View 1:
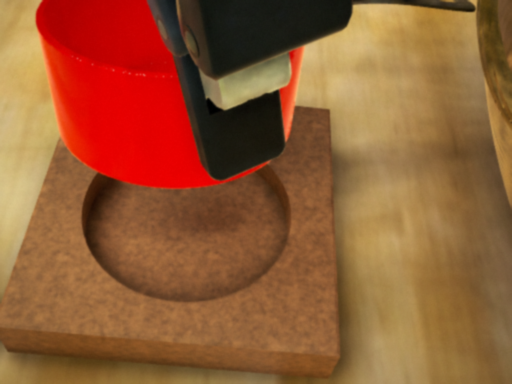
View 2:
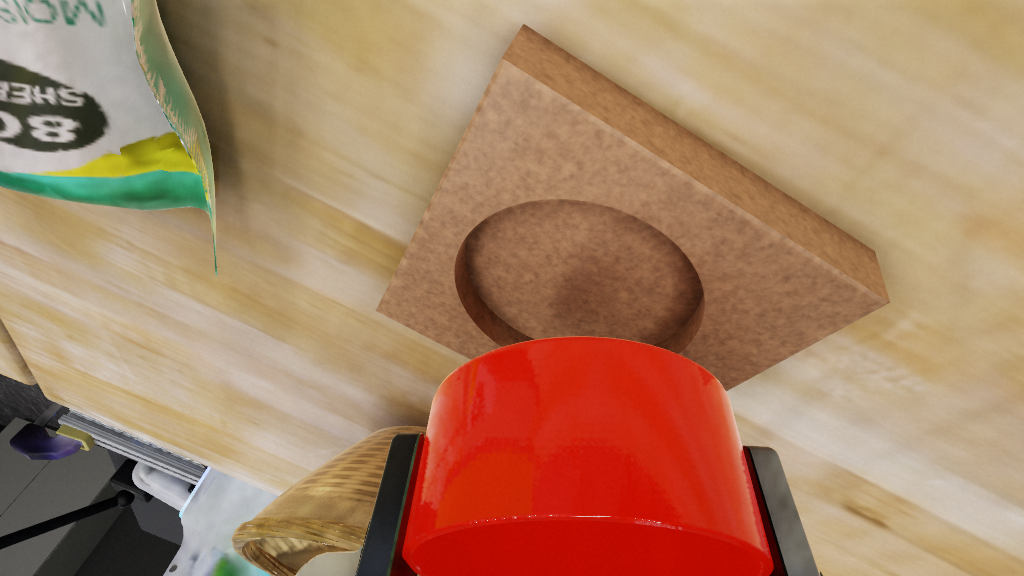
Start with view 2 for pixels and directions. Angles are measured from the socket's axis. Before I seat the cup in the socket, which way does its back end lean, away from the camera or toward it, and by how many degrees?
Away from the camera, by 3 degrees.
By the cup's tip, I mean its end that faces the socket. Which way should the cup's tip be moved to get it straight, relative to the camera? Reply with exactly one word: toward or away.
away
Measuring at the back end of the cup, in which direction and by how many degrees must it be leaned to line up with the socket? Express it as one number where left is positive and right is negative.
+12°
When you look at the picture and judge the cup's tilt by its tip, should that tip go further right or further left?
The tip should go further right.
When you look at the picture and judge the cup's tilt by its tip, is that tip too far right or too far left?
The tip is too far left.
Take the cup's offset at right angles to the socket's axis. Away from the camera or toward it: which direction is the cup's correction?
Away from the camera.
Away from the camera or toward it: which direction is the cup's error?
Toward the camera.
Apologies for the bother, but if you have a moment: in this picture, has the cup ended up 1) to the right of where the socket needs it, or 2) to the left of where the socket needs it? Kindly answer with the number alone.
1
